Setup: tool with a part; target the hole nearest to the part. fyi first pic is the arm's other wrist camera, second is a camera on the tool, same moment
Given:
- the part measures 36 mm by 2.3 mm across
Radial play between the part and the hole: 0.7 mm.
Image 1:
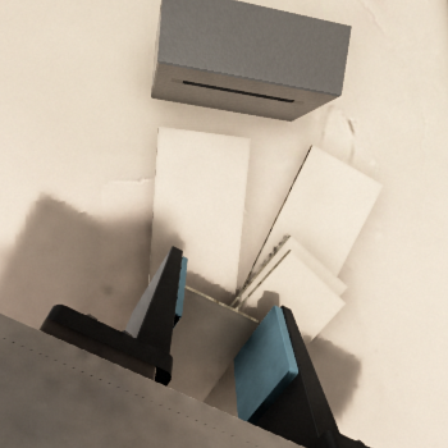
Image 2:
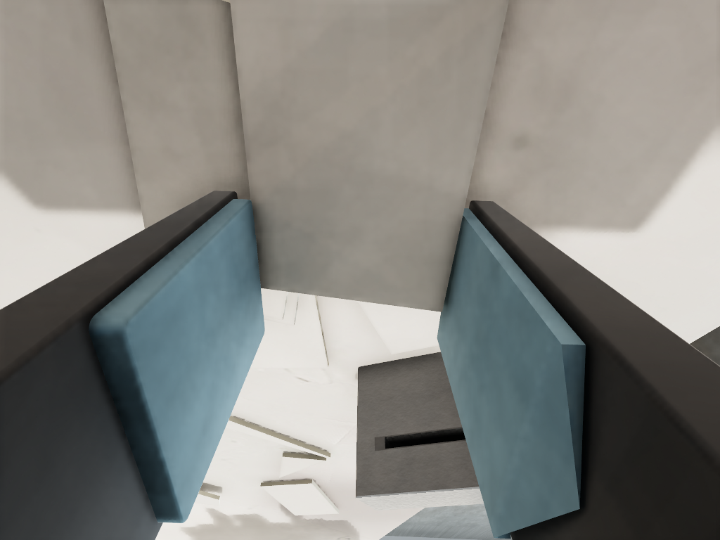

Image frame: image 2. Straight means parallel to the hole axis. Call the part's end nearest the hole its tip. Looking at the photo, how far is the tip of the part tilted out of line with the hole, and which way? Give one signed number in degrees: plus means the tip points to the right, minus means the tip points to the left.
-24°

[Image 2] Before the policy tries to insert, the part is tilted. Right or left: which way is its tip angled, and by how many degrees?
Left, 24 degrees

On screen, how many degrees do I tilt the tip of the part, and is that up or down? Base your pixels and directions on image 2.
15°, up

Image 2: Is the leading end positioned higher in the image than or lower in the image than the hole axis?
higher

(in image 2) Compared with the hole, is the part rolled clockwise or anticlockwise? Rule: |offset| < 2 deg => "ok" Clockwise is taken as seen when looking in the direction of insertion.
clockwise

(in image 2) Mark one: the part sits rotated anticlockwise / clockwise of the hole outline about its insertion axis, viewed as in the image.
clockwise

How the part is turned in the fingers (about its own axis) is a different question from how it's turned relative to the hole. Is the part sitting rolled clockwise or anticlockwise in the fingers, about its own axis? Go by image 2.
clockwise

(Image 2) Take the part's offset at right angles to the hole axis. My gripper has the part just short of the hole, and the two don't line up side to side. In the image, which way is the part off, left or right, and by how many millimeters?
Left, 2 mm

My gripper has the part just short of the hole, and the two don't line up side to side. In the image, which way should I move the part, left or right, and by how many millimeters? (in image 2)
Right, 2 mm

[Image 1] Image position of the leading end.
(219, 303)

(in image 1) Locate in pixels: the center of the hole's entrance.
(239, 92)

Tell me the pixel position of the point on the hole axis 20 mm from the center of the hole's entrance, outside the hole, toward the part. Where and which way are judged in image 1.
(232, 155)

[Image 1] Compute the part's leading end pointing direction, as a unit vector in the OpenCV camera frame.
[0.54, -0.78, -0.31]

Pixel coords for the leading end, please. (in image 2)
(349, 296)

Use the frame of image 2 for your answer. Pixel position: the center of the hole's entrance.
(440, 436)

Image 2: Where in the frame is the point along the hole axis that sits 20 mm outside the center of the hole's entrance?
(425, 412)

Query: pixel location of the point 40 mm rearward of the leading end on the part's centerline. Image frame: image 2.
(361, 64)

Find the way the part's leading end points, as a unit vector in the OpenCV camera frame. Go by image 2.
[-0.06, 0.86, 0.51]

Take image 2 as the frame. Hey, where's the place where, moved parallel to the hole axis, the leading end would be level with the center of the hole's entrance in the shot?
(432, 426)

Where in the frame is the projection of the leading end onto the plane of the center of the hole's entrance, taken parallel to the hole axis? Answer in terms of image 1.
(243, 95)

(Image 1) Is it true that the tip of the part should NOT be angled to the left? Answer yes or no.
no

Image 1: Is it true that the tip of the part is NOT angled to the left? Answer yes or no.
yes
